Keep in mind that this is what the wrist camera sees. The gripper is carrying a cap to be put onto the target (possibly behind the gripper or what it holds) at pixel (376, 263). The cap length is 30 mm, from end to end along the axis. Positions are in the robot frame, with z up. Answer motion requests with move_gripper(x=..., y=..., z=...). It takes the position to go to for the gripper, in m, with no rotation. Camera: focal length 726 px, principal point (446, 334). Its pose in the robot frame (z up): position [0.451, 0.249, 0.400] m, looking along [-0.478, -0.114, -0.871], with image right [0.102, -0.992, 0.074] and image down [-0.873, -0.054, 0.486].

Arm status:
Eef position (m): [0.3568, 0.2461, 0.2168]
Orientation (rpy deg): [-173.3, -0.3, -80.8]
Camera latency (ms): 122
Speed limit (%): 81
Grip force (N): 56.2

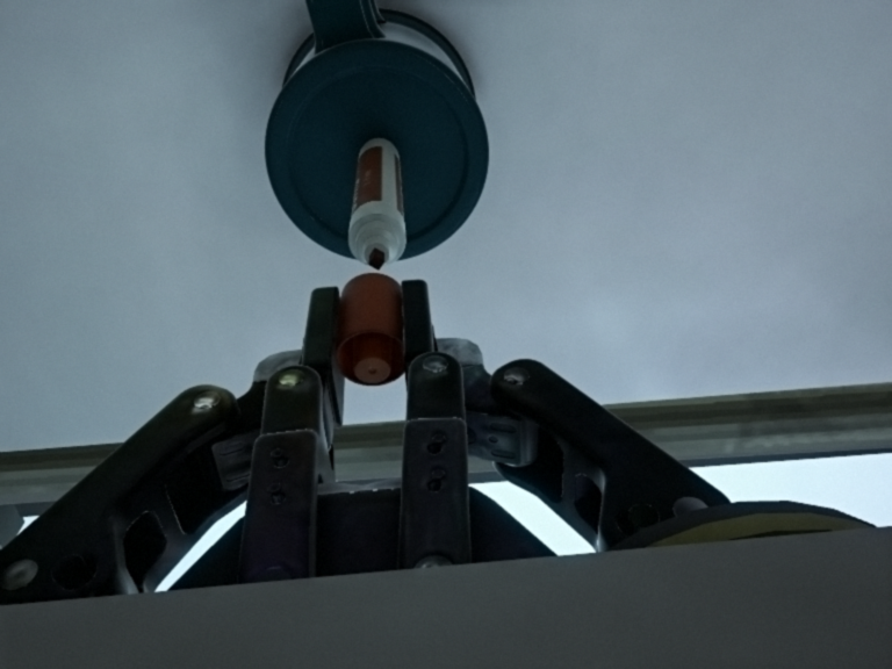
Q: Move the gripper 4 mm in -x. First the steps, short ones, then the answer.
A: Now at [0.3568, 0.2461, 0.2168]
Move by [-0.0040, 0.0000, 0.0000]
x: 0.3568 - 0.0040 = 0.3528
y: 0.2461 + 0.0000 = 0.2461
z: 0.2168 + 0.0000 = 0.2168
Final answer: move_gripper(x=0.3528, y=0.2461, z=0.2168)

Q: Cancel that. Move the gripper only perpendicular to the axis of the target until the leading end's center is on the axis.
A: move_gripper(x=0.3646, y=0.2456, z=0.2168)
